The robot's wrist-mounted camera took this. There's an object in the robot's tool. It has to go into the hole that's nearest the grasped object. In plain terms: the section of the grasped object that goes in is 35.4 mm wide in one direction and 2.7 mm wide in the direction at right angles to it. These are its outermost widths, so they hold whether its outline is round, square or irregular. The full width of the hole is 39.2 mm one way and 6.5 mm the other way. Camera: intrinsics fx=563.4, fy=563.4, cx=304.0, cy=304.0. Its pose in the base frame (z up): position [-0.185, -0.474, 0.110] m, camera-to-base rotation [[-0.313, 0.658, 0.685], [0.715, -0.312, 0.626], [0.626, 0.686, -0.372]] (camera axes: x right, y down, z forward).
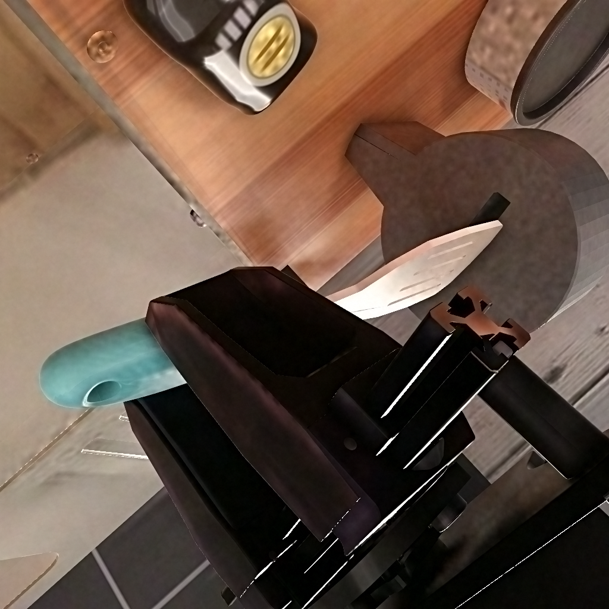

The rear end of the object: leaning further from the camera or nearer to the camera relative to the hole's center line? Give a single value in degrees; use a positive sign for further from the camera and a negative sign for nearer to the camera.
1.1
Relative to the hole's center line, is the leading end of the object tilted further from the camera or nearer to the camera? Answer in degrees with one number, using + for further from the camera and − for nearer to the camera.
-1.1
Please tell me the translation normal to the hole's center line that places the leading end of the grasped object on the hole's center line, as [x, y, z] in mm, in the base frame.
[-2.1, 0.2, -4.3]
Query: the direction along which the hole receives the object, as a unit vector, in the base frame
[0.10, 1.00, 0.00]
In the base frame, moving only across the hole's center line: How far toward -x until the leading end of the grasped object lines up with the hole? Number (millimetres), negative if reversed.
2.1
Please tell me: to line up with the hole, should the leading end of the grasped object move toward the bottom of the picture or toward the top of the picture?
up
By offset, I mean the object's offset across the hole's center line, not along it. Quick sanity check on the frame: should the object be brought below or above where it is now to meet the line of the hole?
Above
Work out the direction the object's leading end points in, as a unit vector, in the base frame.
[0.10, 0.99, 0.03]
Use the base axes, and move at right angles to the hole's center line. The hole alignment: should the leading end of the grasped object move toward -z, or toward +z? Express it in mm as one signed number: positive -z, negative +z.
4.3
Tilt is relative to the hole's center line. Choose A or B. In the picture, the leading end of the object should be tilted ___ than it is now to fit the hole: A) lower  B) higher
B
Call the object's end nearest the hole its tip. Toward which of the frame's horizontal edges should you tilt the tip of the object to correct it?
Toward the top edge
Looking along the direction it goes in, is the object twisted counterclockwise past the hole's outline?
No.
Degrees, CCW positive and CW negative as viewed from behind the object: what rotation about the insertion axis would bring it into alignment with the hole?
5.4°
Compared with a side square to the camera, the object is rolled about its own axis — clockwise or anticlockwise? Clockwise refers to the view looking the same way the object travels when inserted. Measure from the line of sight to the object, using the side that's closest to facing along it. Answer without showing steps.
anticlockwise
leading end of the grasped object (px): (472, 256)
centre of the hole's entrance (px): (467, 243)
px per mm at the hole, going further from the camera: 2.7
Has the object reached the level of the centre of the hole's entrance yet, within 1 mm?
yes
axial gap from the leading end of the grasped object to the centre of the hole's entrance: 0.5 mm
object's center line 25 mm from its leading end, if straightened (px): (433, 272)
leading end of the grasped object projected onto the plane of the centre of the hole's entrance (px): (473, 256)
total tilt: 1.9°
